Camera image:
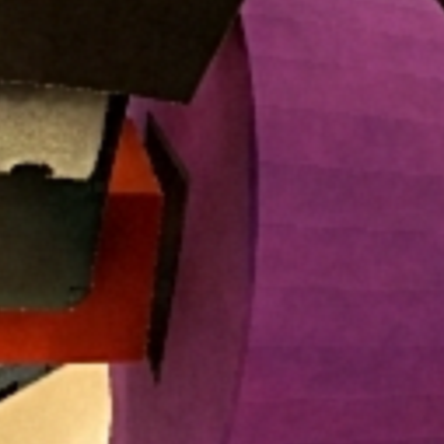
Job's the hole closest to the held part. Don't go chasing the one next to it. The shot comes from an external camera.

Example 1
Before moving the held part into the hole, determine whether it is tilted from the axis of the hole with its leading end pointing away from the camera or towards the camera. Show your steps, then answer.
If it were straight, the held part would be seen about 79° from end-on
It's seen about 81° from end-on
Its back end leans 81 - 79 = 2° away from the camera, so its leading end points towards the camera
Answer: towards
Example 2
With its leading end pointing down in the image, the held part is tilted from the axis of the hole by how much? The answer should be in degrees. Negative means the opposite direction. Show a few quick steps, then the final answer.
Leading end at (140, 234)
10 mm back along its center line: (82, 234)
If it were straight, that would be at (83, 231)
The difference has a component of 3.1 px down in the image
At about 5.86 px/mm, that's 3.1 / 5.86 = 0.5 mm
Its back end leans asin(0.5 / 10) = 3° that way, so its leading end points up in the image
Answer: -3
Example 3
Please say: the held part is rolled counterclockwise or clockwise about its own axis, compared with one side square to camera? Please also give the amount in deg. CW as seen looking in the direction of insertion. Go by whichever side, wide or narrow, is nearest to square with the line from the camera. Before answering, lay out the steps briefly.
Across its leading end, its midline runs from (134, 309) to (147, 150)
Square to the camera, that would run from (141, 325) to (139, 143)
So it's rolled about 29° clockwise
Answer: 29 degrees clockwise
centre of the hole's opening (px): (152, 239)
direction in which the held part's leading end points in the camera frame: [0.99, 0.00, 0.11]
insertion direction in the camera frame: [0.99, 0.05, 0.14]
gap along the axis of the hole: 2.5 mm
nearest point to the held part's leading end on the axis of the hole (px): (138, 238)
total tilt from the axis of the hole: 3 degrees
